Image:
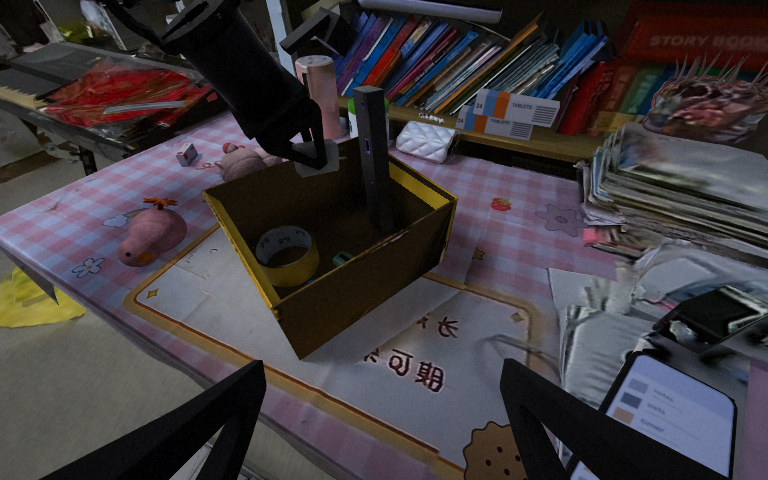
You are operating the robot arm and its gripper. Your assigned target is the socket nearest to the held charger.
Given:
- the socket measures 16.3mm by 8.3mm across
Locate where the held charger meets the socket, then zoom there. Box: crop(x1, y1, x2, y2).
crop(300, 100, 400, 200)
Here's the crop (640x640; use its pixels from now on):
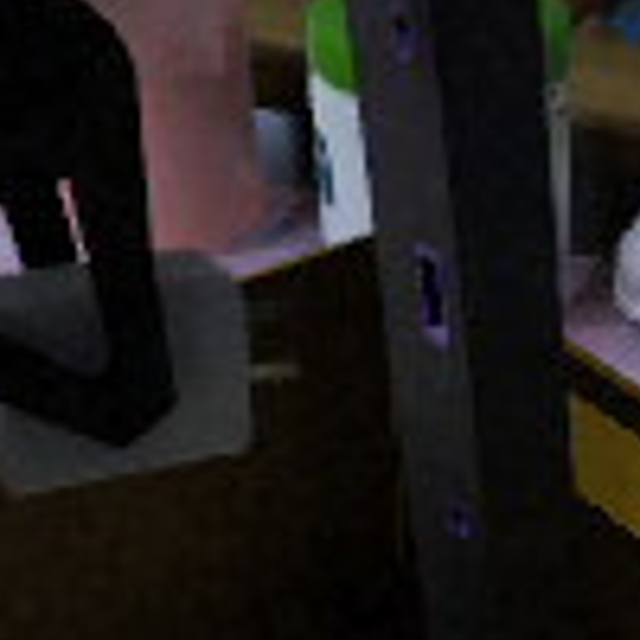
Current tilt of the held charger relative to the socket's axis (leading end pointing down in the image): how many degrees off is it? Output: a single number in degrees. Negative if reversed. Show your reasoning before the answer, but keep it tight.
Leading end at [294, 337]
30 mm back along its center line: [154, 360]
If it were straight, that would be at [154, 377]
The difference has a component of 15.8 px up in the image
At about 5.44 px/mm, that's 15.8 / 5.44 = 2.9 mm
Its tail end leans asin(2.9 / 30) = 6° that way, so its leading end points down in the image
So: 6
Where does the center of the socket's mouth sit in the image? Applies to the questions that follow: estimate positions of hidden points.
[432, 296]
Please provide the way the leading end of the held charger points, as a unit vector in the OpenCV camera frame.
[0.84, -0.29, 0.46]
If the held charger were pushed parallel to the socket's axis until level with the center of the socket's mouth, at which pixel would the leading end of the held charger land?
[422, 300]
